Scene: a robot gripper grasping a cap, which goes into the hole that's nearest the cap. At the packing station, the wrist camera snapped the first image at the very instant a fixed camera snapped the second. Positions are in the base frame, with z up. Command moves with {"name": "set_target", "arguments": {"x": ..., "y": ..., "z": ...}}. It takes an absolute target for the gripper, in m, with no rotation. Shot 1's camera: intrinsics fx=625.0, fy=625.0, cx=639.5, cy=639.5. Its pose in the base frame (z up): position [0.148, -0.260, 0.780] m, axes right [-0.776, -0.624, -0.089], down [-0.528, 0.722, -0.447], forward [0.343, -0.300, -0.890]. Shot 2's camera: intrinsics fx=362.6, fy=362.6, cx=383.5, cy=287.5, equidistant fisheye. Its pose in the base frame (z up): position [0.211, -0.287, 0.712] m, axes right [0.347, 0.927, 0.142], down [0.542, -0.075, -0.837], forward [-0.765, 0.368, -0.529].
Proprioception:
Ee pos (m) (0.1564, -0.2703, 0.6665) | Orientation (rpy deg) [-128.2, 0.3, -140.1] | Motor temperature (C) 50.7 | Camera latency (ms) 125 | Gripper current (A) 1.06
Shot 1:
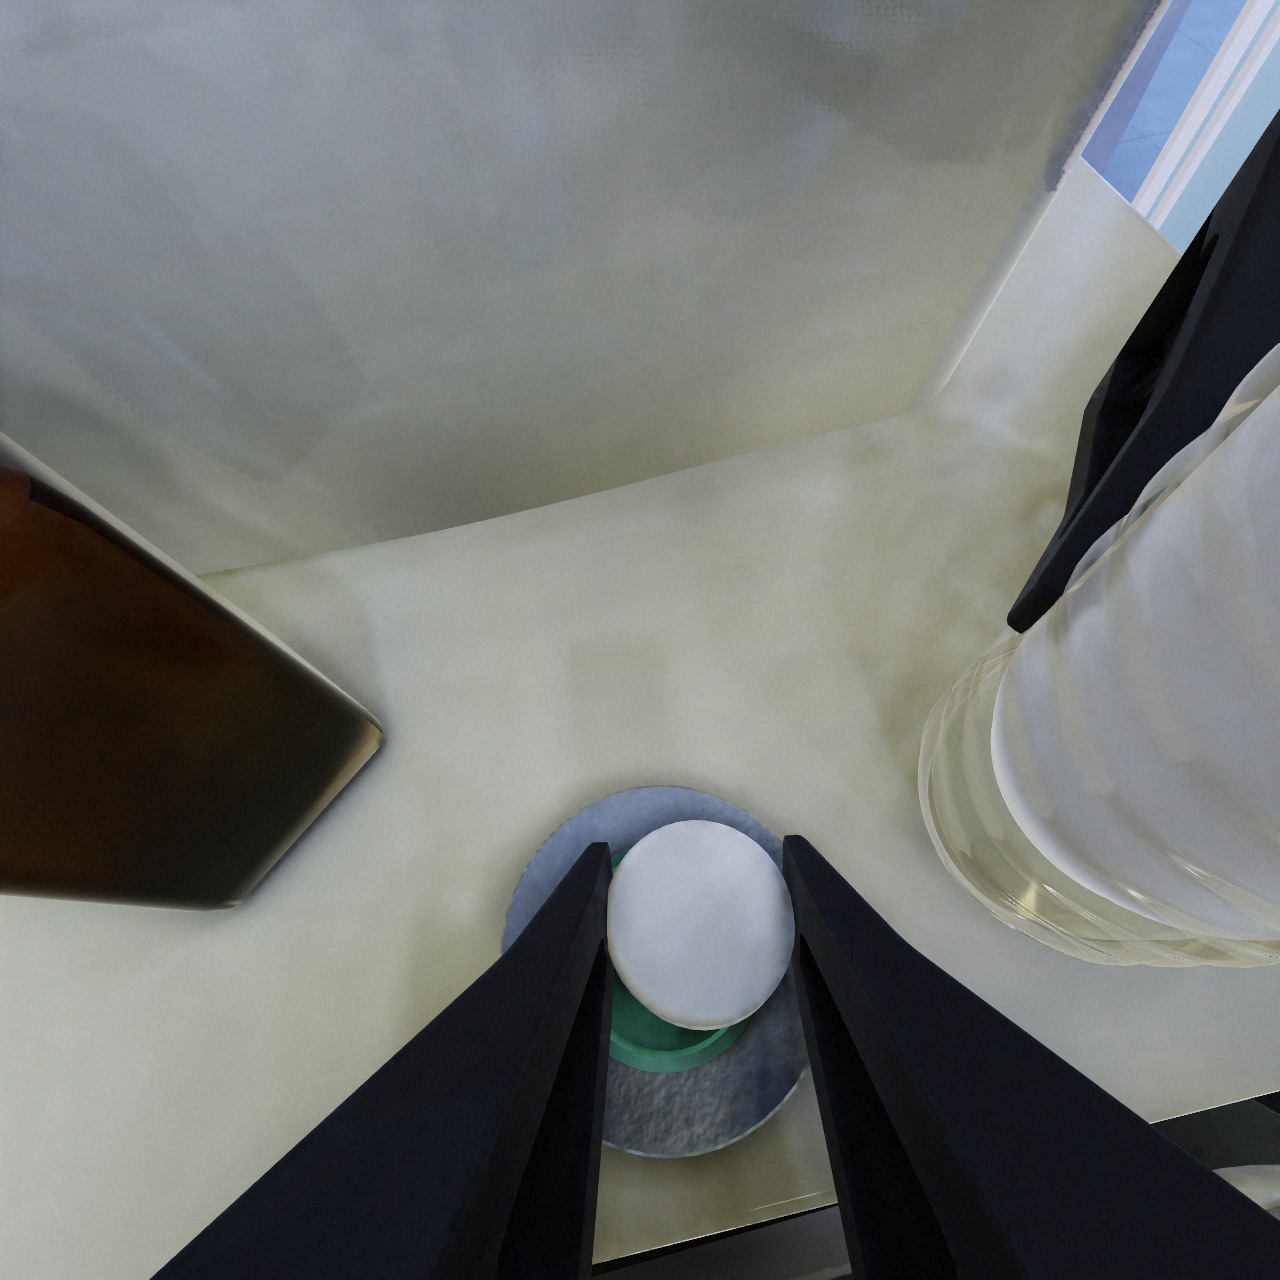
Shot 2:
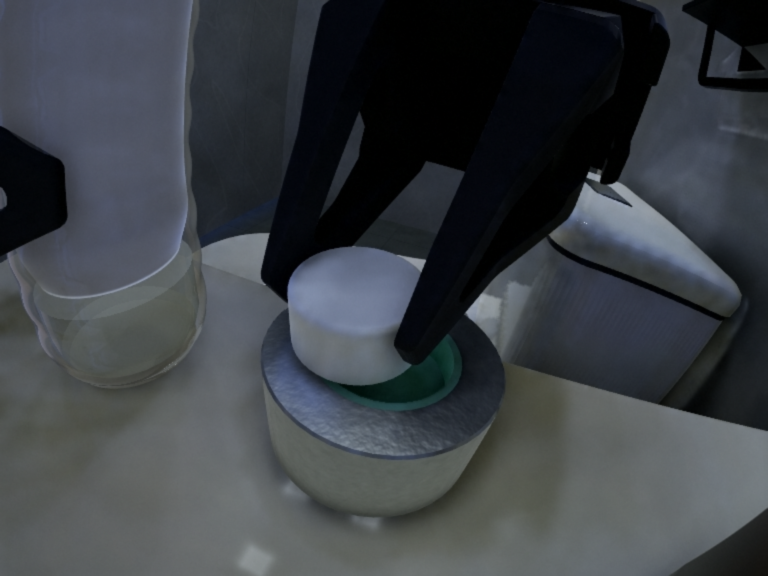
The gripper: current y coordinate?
-0.2703

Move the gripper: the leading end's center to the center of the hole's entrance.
{"name": "set_target", "arguments": {"x": 0.1598, "y": -0.2633, "z": 0.6631}}
